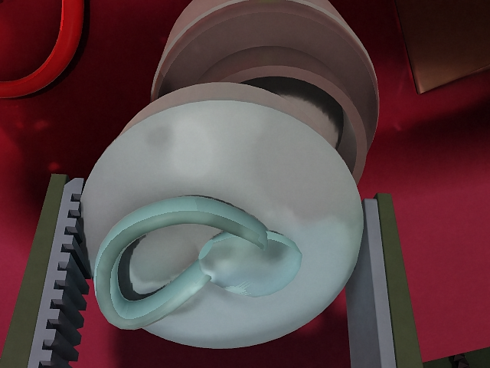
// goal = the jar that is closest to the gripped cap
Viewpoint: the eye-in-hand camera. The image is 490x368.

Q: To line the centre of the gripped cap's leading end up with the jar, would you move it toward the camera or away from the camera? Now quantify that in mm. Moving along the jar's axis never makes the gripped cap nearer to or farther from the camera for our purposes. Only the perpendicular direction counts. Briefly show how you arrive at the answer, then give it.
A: Leading end at [222, 196], jar at [271, 158]
Gap along the axis ≈ 16.6 mm
Pushed straight on, it lands at [223, 167]
Its miss has a component of 5.9 px away from the camera
Scale that way ≈ 2.95 px/mm
Offset = 5.9 / 2.95 = 2.0 mm
So: toward, 2.0 mm
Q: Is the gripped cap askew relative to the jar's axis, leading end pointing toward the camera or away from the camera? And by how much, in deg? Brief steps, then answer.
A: If it were straight, the gripped cap would be seen about 32° from end-on
It's seen about 26° from end-on
Its back end leans 32 - 26 = 6° toward the camera, so its leading end points away from the camera
So: away, 6°
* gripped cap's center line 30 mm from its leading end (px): [221, 257]
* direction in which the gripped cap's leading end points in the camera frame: [-0.03, -0.42, 0.91]
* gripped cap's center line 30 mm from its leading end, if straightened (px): [221, 267]
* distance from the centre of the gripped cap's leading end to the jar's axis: 14.8 mm
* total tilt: 6°
